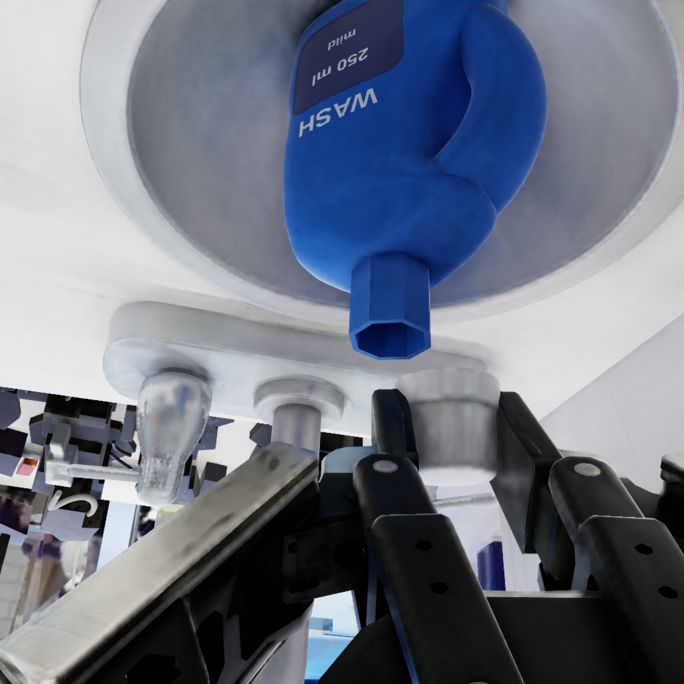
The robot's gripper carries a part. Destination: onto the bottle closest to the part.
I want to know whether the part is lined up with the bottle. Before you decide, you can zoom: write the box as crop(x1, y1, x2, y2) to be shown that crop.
crop(260, 270, 540, 550)
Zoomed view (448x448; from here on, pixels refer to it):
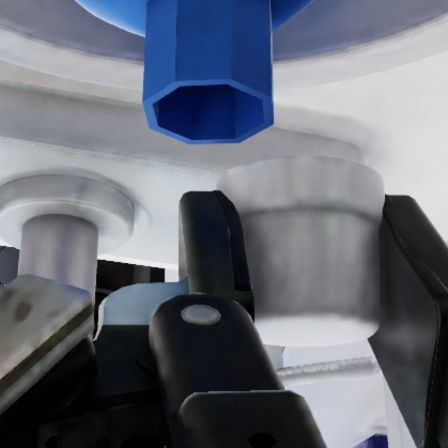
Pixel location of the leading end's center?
(299, 183)
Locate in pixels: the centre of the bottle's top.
(209, 114)
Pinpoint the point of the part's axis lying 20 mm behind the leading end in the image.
(303, 313)
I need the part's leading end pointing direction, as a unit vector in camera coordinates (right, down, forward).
[0.03, -0.92, 0.39]
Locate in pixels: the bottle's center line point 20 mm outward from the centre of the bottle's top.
(209, 238)
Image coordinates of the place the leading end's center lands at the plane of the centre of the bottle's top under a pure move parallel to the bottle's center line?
(297, 149)
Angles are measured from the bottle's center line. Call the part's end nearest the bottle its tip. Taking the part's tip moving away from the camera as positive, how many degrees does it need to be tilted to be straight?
7°
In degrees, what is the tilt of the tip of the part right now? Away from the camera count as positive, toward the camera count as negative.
-7°
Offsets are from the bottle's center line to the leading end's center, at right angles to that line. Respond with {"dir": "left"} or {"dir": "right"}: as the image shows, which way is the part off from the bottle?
{"dir": "right"}
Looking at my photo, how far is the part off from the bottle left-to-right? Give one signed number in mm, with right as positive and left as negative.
+13 mm
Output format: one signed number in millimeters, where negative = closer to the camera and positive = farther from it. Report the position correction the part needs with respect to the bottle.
-12
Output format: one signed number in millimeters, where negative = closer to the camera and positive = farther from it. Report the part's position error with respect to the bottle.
12
